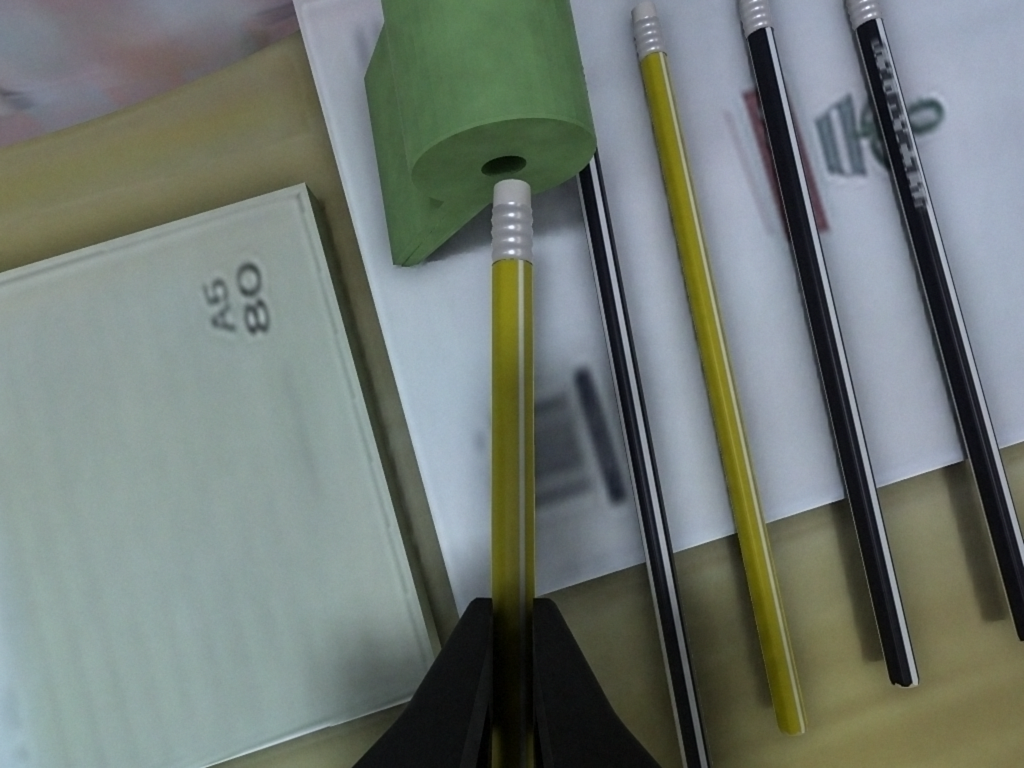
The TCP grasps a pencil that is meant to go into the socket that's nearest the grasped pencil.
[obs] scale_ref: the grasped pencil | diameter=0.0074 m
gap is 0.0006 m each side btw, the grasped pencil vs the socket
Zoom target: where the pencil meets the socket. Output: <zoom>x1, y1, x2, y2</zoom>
<zoom>350, 60, 670, 380</zoom>
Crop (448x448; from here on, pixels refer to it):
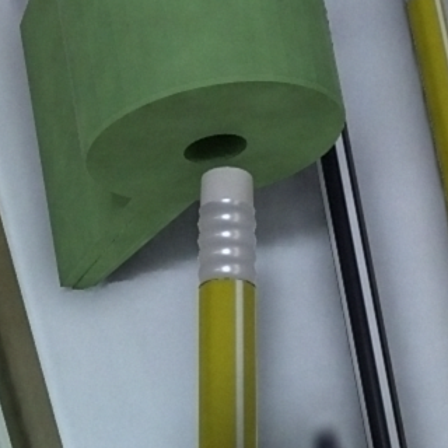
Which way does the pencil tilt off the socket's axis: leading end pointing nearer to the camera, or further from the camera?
further
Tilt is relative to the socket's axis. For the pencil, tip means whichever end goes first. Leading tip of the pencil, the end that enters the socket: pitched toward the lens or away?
Away
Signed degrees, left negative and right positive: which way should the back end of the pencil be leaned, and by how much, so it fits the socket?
+9.3°
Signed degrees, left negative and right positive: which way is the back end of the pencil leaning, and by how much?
-9.3°
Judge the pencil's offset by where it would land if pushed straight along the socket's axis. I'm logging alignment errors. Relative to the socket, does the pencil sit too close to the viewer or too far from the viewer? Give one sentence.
It sits too close to the viewer.
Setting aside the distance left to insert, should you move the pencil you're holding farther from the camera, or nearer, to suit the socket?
Farther
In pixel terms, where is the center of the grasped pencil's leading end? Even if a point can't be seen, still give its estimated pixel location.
(226, 174)
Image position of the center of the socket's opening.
(215, 149)
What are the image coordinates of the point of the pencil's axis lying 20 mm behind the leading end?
(227, 324)
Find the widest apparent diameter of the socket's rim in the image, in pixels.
64
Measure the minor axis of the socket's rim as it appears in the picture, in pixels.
27
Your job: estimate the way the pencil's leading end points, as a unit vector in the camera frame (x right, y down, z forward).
[0.00, -0.99, 0.17]
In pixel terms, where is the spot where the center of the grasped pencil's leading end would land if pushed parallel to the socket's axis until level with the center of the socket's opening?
(219, 134)
